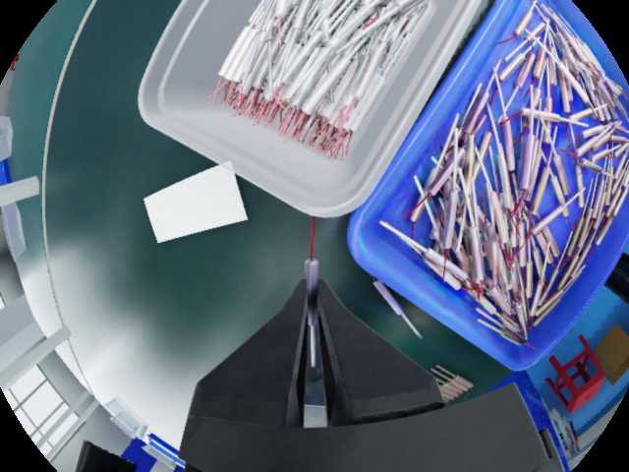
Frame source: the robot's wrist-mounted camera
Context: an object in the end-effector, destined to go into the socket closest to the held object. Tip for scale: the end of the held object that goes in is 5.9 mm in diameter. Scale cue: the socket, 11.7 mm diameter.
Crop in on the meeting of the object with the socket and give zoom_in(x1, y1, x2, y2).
zoom_in(260, 310, 360, 410)
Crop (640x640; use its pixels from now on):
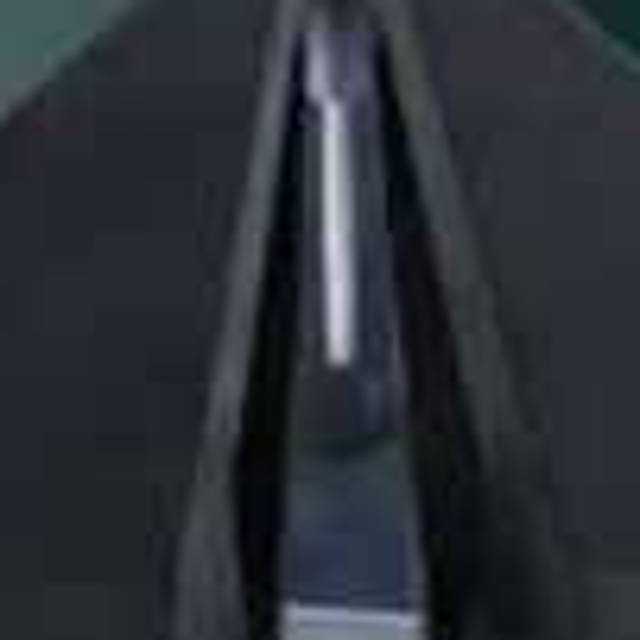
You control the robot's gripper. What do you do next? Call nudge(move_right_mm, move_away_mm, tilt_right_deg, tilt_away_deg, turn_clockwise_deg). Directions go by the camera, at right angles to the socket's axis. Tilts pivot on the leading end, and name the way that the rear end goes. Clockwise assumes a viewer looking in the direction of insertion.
nudge(0.1, -1.8, 0, 2, 0)
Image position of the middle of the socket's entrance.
[343, 416]
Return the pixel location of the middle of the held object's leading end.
[341, 358]
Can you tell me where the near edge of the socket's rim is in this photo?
[343, 462]
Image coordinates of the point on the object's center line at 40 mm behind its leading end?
[335, 47]
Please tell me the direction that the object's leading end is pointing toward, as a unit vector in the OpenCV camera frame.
[0.01, 0.94, 0.35]
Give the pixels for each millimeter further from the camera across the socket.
7.7
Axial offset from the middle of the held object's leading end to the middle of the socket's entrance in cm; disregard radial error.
0.7 cm
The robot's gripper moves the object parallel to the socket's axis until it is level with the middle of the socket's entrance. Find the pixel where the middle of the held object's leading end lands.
[341, 402]
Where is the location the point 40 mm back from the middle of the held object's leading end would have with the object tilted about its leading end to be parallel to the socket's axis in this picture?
[336, 38]
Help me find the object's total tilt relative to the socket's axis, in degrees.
2°
